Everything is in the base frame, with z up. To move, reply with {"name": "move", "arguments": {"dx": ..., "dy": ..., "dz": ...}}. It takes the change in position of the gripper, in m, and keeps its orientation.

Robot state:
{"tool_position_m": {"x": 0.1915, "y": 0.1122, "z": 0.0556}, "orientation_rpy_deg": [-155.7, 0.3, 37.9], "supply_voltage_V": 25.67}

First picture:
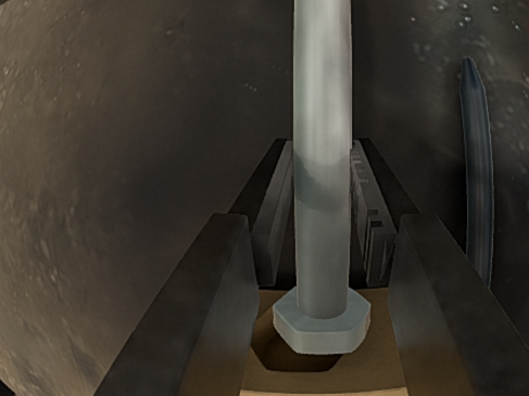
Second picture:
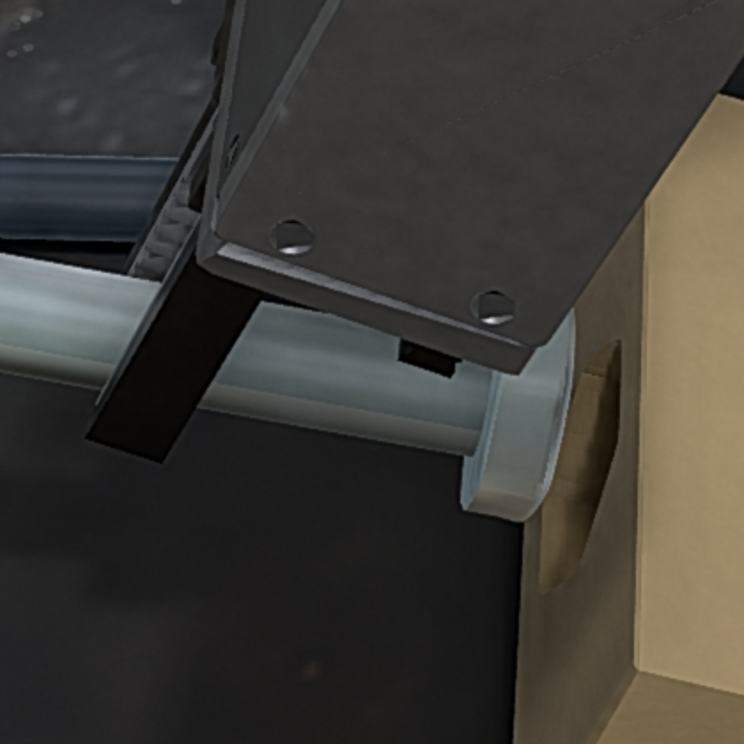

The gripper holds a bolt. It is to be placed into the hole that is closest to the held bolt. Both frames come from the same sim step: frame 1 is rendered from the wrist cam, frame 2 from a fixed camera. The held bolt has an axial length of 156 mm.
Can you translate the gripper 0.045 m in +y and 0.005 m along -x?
{"name": "move", "arguments": {"dx": -0.0050, "dy": 0.0450, "dz": 0.0000}}

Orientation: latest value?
[-155.7, 0.3, 37.9]
